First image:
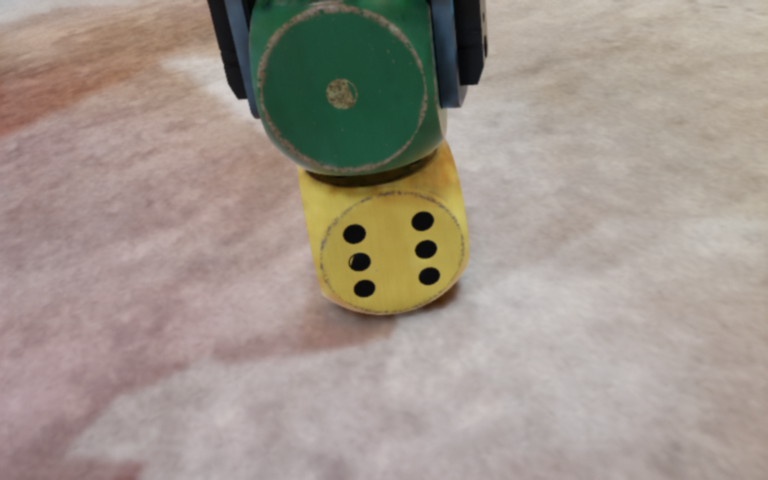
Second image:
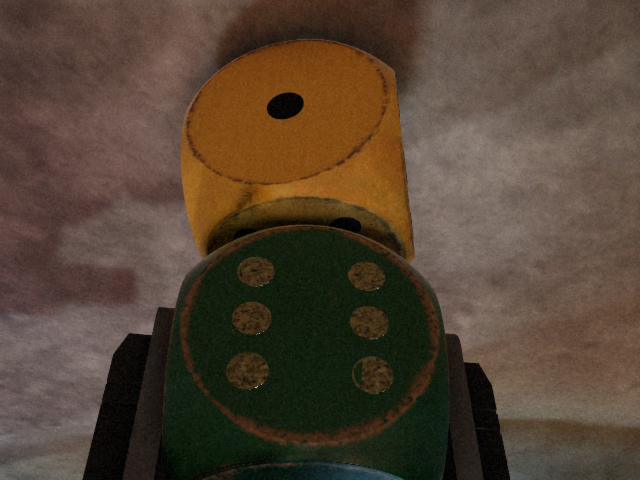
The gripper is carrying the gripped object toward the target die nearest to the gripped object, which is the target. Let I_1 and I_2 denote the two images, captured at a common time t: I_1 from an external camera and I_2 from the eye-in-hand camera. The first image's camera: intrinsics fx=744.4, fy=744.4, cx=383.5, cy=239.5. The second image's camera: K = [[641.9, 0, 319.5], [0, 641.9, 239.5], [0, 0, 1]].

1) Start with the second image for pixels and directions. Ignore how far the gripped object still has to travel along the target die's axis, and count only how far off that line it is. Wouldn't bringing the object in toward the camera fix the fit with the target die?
Yes
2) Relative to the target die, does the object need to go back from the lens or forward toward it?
Forward toward the lens, 6 mm.
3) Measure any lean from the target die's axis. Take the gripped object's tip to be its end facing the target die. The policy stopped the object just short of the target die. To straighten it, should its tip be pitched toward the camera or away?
Its tip should be pitched toward the camera.
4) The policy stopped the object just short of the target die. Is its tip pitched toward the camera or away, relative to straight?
Its tip is pitched away from the camera.
